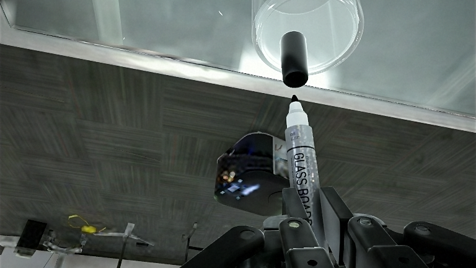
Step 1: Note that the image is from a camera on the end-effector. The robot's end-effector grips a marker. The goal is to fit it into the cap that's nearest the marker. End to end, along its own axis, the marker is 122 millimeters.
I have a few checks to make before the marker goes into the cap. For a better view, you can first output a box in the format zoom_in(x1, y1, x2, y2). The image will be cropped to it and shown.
zoom_in(230, 40, 330, 140)
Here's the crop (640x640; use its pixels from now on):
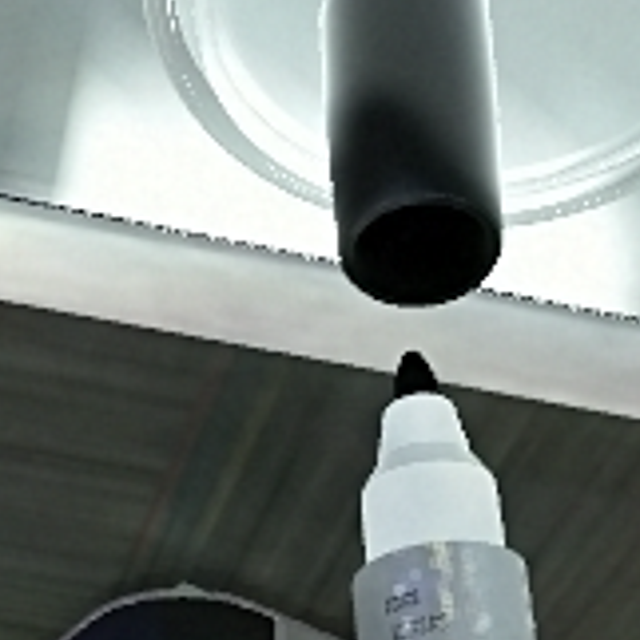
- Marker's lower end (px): (411, 353)
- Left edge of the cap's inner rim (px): (352, 260)
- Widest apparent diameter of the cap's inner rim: 138 px
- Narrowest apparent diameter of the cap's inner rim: 96 px
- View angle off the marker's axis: 59 degrees
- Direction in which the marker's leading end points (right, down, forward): [-0.03, -0.91, 0.42]
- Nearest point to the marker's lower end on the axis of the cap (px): (427, 339)
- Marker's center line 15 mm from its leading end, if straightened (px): (419, 473)
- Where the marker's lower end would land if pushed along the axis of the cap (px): (405, 267)

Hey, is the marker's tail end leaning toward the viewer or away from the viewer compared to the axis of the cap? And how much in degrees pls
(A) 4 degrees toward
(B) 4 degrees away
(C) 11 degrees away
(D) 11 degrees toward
C

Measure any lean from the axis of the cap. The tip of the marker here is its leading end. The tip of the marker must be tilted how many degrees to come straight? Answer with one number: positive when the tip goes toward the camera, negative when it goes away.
-11°

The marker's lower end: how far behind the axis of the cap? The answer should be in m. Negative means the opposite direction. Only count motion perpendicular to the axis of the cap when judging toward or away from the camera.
0.0017

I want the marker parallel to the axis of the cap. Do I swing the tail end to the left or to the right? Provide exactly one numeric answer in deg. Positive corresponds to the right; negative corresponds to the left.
-2
